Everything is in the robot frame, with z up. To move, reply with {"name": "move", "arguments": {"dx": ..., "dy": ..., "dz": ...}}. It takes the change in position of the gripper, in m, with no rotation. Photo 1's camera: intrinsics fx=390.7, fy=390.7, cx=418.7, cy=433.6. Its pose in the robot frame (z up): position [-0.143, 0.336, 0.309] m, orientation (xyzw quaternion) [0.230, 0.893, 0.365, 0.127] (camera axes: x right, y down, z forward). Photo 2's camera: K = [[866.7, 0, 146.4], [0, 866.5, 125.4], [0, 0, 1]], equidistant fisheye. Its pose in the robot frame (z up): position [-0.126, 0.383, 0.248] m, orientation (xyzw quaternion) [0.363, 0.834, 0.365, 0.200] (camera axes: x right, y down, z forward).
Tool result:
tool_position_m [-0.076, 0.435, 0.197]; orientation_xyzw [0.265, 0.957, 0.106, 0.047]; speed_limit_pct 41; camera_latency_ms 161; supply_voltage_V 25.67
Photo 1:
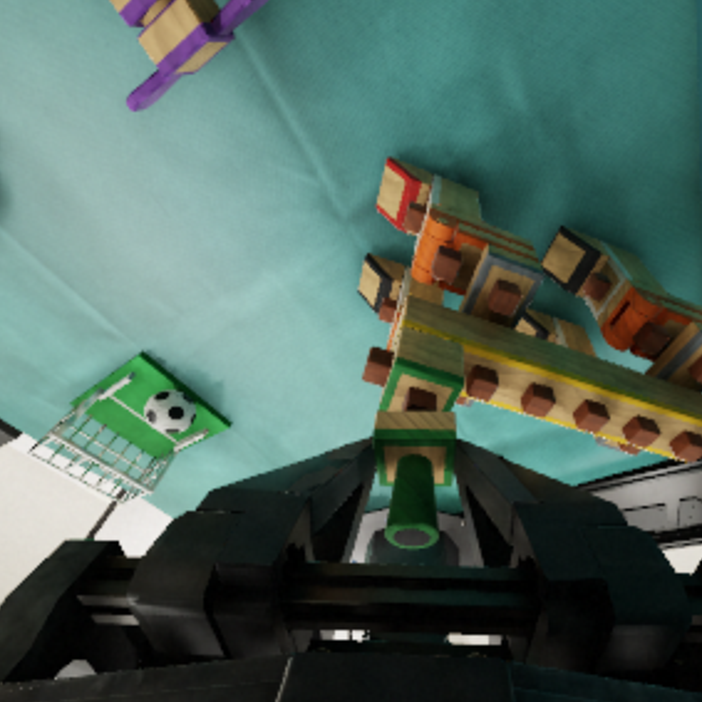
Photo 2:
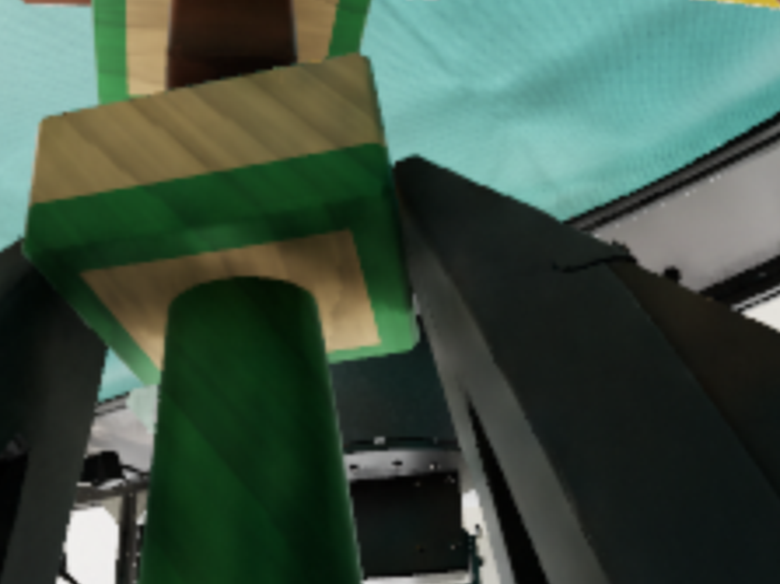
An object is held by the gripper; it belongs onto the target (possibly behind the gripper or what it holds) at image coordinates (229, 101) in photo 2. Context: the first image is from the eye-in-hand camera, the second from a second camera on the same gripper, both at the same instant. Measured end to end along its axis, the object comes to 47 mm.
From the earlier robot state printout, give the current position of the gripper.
[-0.076, 0.435, 0.197]
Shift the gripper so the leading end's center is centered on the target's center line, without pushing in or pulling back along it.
{"name": "move", "arguments": {"dx": -0.002, "dy": -0.004, "dz": 0.000}}
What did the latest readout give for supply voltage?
25.67 V
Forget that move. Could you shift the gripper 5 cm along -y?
{"name": "move", "arguments": {"dx": 0.000, "dy": -0.050, "dz": 0.000}}
